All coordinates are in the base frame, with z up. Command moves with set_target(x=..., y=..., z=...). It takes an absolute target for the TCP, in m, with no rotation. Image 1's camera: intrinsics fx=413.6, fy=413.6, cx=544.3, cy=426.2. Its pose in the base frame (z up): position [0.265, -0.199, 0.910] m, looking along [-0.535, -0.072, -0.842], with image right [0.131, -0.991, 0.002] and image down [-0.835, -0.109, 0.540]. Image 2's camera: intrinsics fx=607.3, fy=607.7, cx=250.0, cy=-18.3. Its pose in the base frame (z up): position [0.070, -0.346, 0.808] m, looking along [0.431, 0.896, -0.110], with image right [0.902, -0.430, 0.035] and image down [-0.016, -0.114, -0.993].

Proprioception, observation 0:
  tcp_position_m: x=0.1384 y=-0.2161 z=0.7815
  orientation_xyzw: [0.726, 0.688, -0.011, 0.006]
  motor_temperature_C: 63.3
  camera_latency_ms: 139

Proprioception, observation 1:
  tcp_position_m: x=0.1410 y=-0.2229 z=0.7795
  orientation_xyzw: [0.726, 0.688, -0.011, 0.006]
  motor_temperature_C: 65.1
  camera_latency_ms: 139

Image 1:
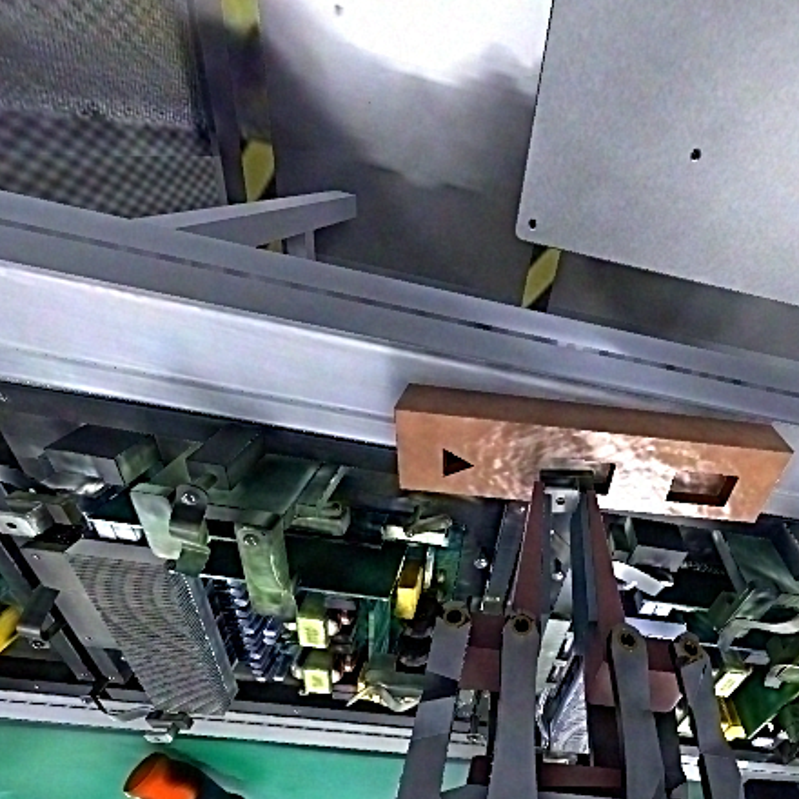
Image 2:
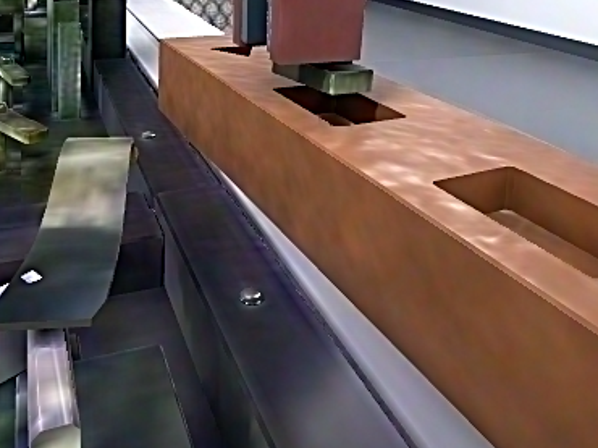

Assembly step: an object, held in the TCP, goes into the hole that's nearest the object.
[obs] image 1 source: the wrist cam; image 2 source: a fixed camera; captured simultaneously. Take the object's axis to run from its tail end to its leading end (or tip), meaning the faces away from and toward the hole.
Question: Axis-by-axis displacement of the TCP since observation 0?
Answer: x=0.0026 y=-0.0068 z=-0.0020
